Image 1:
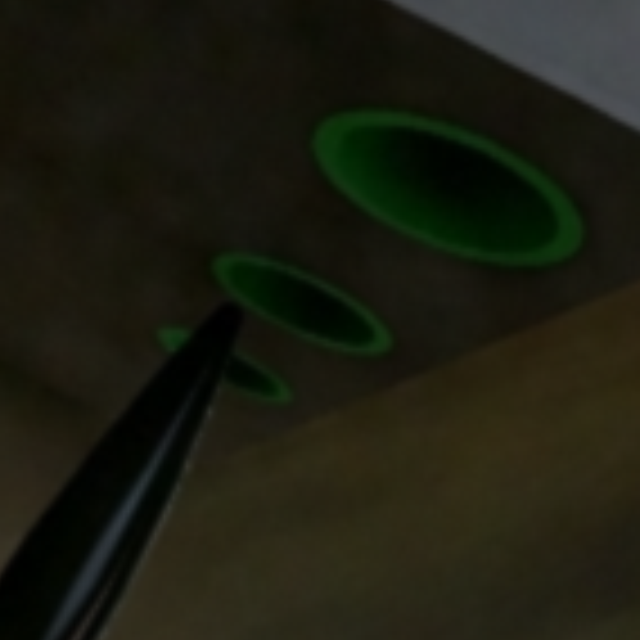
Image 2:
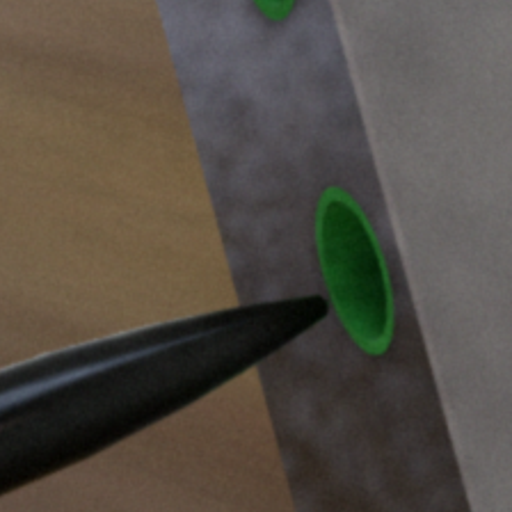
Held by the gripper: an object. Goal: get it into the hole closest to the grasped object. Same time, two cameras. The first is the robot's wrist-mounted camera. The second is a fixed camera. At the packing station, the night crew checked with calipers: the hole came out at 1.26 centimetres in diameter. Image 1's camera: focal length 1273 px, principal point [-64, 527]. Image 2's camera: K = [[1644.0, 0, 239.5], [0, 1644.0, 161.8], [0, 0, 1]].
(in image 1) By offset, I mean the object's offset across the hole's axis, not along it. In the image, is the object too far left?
Yes

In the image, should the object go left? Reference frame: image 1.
No

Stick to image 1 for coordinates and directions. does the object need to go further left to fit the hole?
no

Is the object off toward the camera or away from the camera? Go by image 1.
away from the camera

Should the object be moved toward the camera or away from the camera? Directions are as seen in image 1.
toward the camera

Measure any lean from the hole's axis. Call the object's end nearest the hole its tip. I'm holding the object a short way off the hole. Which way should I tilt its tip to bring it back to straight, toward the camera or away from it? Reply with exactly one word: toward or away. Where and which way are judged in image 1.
away

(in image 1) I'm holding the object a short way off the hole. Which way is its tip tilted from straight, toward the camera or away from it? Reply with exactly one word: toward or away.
toward

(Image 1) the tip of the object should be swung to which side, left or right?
left

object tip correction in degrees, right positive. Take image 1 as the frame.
-3

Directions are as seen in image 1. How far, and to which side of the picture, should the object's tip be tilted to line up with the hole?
3° to the left
